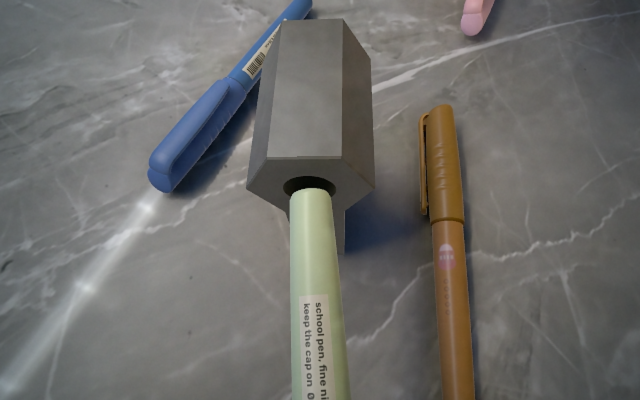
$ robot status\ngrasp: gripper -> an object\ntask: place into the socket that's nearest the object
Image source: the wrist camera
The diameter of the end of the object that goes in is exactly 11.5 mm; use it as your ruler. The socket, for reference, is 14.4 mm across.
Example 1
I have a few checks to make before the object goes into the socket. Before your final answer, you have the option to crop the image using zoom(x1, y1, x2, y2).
zoom(80, 0, 450, 370)
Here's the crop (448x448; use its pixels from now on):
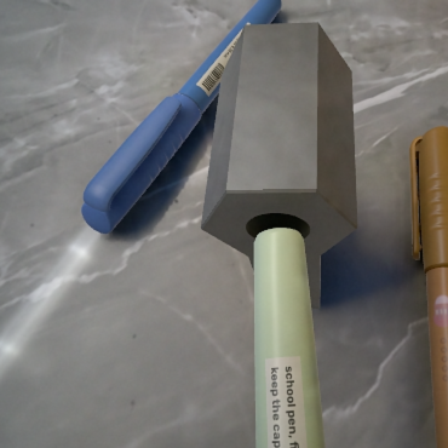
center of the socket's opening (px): (278, 229)
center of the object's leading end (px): (278, 233)
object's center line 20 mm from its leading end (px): (284, 336)
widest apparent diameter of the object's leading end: 48 px
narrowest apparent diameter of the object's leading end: 18 px
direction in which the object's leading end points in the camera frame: [-0.06, -0.93, 0.36]
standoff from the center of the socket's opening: 6 mm
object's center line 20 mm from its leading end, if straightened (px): (273, 334)
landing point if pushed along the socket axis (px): (279, 206)

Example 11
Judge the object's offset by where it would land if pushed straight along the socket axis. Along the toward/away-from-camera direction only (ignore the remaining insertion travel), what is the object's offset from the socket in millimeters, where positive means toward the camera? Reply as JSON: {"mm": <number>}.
{"mm": 10}

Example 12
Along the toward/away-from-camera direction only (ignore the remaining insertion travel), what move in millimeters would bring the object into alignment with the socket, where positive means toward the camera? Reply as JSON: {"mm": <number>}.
{"mm": -10}

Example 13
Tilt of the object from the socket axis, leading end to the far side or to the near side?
near side

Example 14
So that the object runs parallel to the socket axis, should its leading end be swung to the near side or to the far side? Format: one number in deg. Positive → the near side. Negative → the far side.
-5
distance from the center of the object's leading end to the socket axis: 10 mm
